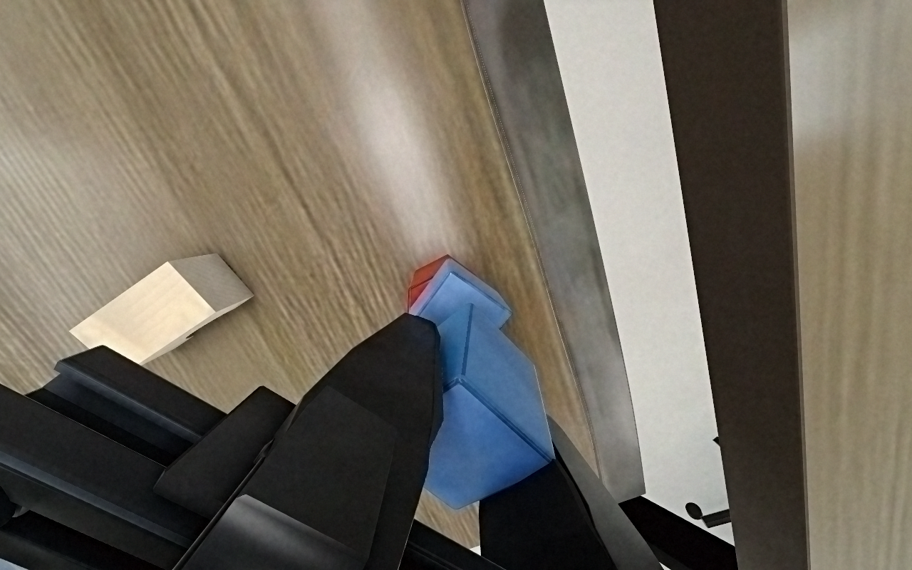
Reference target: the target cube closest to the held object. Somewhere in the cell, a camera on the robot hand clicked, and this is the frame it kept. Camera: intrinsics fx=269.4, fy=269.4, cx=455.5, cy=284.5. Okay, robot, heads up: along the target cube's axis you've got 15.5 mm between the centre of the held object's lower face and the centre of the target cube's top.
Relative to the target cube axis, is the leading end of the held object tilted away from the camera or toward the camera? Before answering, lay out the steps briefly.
Leading end at (467, 361)
20 mm back along its center line: (461, 416)
If it were straight, that would be at (476, 405)
The difference has a component of 8.8 px away from the camera
At about 3.6 px/mm, that's 8.8 / 3.6 = 2.4 mm
Its rear end leans asin(2.4 / 20) = 7° that way, so its leading end points toward the camera
Answer: Toward

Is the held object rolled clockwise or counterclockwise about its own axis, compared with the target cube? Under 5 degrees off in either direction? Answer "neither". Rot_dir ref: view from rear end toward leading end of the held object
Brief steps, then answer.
Across its leading end, its midline runs from (433, 329) to (499, 390)
Matched to the target cube, that would run from (428, 334) to (504, 386)
So it's rolled about 9° clockwise
Answer: Clockwise

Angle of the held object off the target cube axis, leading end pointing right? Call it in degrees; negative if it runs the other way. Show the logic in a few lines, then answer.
Leading end at (467, 361)
20 mm back along its center line: (461, 416)
If it were straight, that would be at (476, 405)
The difference has a component of 17.5 px left
At about 4.25 px/mm, that's 17.5 / 4.25 = 4.1 mm
Its rear end leans asin(4.1 / 20) = 12° that way, so its leading end points right
Answer: 12

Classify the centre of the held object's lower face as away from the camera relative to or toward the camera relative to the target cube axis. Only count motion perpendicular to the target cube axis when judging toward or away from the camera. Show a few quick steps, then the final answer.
Leading end at (467, 361), target cube at (457, 324)
Gap along the axis ≈ 15.5 mm
Pushed straight on, it lands at (462, 338)
Its miss has a component of 14.8 px away from the camera
Scale that way ≈ 2.58 px/mm
Offset = 14.8 / 2.58 = 5.7 mm
Answer: Away

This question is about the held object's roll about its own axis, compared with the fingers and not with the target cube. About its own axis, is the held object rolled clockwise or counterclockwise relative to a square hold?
Clockwise
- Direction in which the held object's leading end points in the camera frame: [0.11, -0.39, 0.91]
